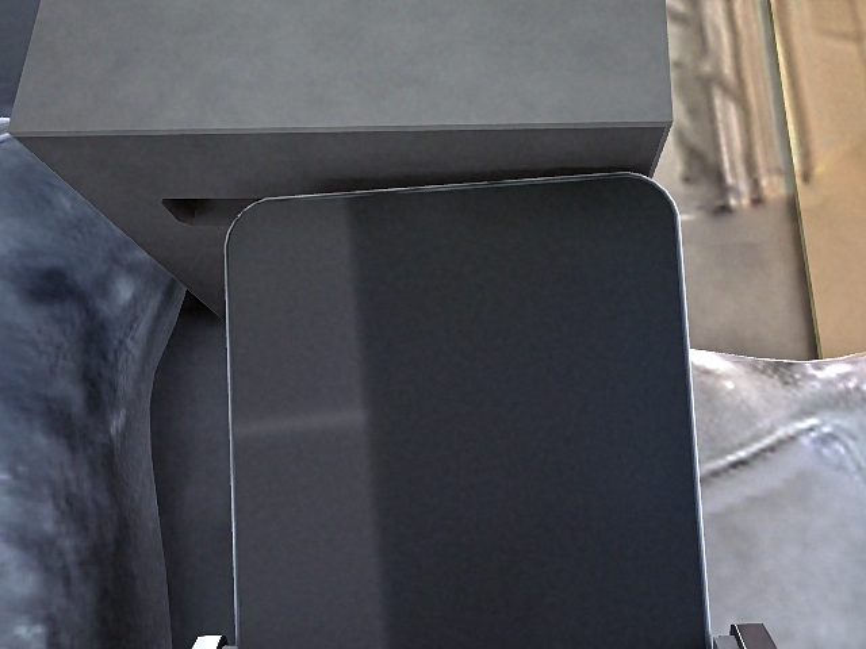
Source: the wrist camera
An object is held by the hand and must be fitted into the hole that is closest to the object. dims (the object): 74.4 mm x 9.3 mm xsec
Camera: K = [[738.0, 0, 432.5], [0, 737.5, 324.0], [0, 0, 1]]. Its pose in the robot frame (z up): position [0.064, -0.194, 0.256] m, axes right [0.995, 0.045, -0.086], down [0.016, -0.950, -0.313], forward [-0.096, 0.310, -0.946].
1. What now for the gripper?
Swing the object's back end 6.3 degrees left and 13.6 degrees closer to the camera, pivoting on its leading end. Move the object 14.5 mm left and 18.6 mm farther from the camera. Then slide it straight in.
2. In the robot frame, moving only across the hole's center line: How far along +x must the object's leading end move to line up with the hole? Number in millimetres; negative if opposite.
-17.2
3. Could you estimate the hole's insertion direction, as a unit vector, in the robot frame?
[0.00, 1.00, 0.00]
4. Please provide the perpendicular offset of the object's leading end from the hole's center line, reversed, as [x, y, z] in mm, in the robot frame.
[-17.2, 0.0, -16.1]
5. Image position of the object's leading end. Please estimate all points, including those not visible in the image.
(444, 189)
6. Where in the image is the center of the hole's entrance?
(362, 212)
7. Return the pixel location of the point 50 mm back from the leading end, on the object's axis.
(460, 491)
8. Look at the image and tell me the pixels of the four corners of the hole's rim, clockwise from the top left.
(157, 198), (567, 196), (562, 225), (183, 226)
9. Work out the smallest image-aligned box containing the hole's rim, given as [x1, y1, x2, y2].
[157, 196, 567, 226]
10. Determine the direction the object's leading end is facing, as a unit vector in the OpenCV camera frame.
[-0.05, -1.00, 0.07]
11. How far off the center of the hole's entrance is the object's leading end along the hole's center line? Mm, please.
4.0 mm
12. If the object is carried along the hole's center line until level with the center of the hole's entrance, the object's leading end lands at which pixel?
(445, 168)
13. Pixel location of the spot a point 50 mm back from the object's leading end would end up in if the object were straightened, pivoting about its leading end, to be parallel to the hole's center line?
(431, 493)
